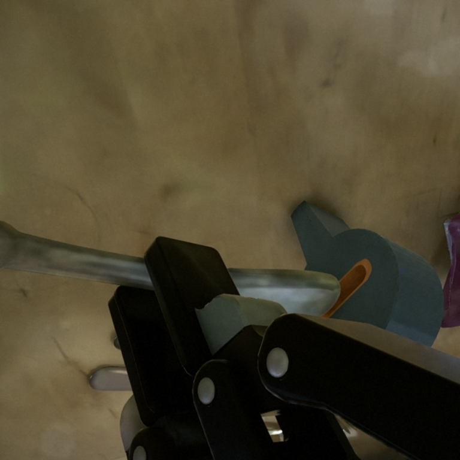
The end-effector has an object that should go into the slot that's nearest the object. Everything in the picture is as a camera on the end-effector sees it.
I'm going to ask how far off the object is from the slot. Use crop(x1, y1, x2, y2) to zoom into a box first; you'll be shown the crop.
crop(200, 190, 460, 450)
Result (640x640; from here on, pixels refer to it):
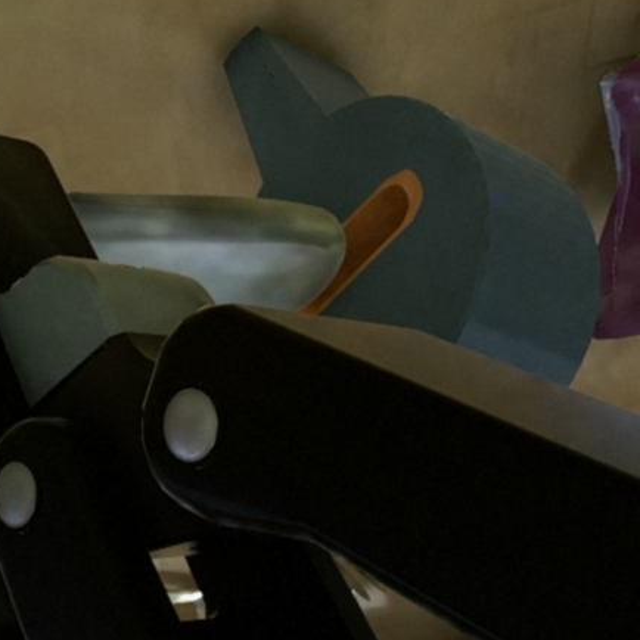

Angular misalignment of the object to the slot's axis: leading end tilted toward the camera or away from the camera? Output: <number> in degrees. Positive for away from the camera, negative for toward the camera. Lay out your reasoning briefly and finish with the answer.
If it were straight, the object would be seen about 47° from end-on
It's seen about 38° from end-on
Its rear end leans 47 - 38 = 9° toward the camera, so its leading end points away from the camera
Answer: 9

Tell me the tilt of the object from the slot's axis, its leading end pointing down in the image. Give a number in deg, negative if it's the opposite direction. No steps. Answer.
-7

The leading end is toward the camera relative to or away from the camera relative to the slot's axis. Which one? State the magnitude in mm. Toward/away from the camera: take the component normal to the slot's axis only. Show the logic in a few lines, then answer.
Leading end at (320, 282), slot at (346, 252)
Gap along the axis ≈ 12.2 mm
Pushed straight in, it lands at (375, 302)
Its miss has a component of 45.0 px toward the camera
Scale that way ≈ 4.54 px/mm
Offset = 45.0 / 4.54 = 9.9 mm
Answer: Toward, 9.9 mm

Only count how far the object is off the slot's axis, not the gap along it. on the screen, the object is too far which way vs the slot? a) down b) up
a

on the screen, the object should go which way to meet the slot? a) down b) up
b
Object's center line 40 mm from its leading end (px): (129, 250)
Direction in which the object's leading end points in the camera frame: [0.75, 0.20, 0.63]
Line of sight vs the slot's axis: 46°
